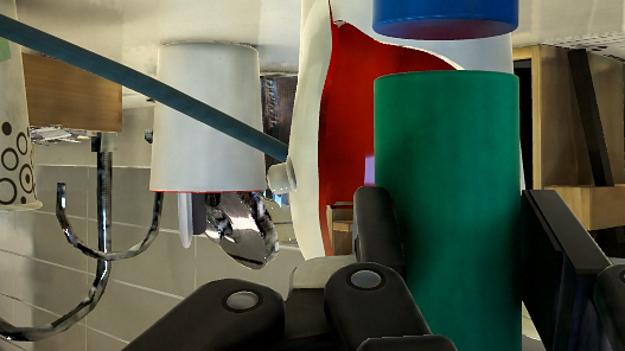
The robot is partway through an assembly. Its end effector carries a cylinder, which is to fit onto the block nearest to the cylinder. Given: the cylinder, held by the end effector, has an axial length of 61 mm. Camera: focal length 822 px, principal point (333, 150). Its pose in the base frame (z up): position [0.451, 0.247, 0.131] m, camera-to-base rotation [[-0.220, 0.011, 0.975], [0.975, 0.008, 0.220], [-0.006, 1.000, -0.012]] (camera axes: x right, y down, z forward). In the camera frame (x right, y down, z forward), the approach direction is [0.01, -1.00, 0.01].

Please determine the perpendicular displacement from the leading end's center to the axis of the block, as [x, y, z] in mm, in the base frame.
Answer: [-1.5, -0.8, 0.0]
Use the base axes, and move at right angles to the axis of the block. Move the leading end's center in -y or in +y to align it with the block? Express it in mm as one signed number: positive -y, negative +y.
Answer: +0.8
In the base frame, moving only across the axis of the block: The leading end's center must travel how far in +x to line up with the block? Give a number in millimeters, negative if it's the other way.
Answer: -1.5
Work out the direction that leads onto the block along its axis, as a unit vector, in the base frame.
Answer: [0.00, 0.00, -1.00]
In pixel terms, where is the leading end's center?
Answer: (445, 77)
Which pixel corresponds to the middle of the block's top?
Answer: (444, 30)
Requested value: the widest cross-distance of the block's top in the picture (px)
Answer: 147
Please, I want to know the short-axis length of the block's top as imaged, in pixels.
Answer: 23
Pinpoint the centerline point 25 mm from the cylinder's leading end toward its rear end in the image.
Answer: (446, 199)
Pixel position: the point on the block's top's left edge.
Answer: (371, 31)
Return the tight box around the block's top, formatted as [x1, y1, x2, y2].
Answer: [372, 17, 518, 40]
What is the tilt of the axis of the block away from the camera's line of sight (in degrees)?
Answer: 81
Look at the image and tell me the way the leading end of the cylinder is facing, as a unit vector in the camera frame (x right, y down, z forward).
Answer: [-0.01, -1.00, 0.02]
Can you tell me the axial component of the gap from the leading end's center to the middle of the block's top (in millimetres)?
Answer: 9.5
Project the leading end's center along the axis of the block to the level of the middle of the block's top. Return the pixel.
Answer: (445, 31)
